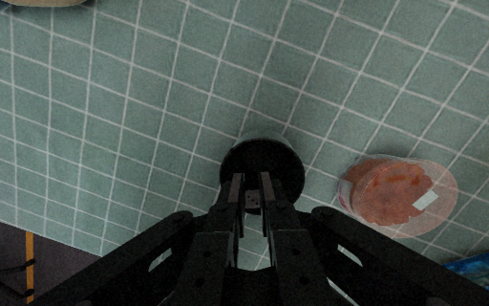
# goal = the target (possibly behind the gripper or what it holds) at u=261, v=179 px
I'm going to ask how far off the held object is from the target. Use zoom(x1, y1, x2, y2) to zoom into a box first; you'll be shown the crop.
zoom(180, 100, 340, 260)
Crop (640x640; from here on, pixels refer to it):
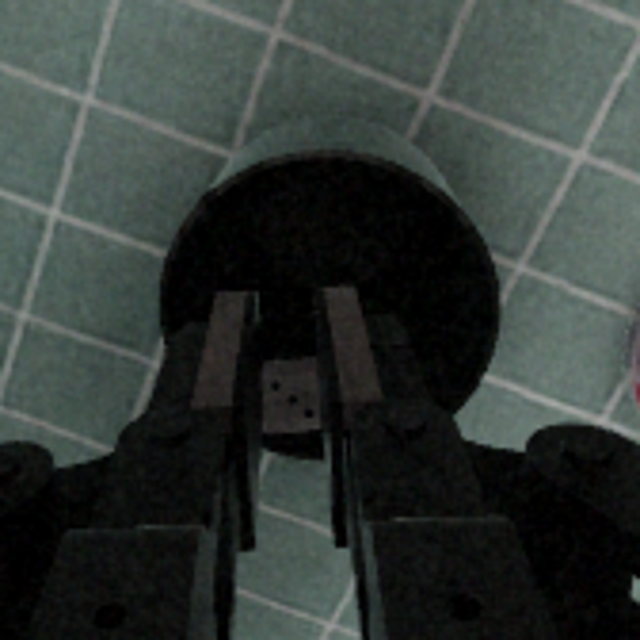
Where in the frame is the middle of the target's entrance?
[326, 316]
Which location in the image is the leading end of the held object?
[292, 390]
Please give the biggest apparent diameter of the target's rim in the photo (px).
326
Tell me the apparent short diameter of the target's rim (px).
295
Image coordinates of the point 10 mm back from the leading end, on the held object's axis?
[292, 398]
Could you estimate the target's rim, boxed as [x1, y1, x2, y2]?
[167, 157, 492, 455]
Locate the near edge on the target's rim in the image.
[338, 157]
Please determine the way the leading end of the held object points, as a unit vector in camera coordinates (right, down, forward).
[0.04, 0.09, 0.99]
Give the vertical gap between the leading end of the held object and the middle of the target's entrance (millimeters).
33.7
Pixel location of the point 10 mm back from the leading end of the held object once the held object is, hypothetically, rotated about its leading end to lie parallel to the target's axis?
[288, 421]
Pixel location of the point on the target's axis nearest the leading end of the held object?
[323, 397]
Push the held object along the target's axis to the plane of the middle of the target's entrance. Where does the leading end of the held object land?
[300, 309]
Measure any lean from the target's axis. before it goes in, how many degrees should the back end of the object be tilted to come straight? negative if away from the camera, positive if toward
-24°
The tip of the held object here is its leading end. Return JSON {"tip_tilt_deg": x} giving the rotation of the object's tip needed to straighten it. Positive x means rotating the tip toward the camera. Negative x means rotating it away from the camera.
{"tip_tilt_deg": 24}
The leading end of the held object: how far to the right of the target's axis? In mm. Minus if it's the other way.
-5.7
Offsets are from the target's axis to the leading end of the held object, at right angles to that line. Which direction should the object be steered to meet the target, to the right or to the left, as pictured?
It should be steered to the right.
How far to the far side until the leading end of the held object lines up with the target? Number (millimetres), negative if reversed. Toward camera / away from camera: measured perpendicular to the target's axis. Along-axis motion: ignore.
1.0
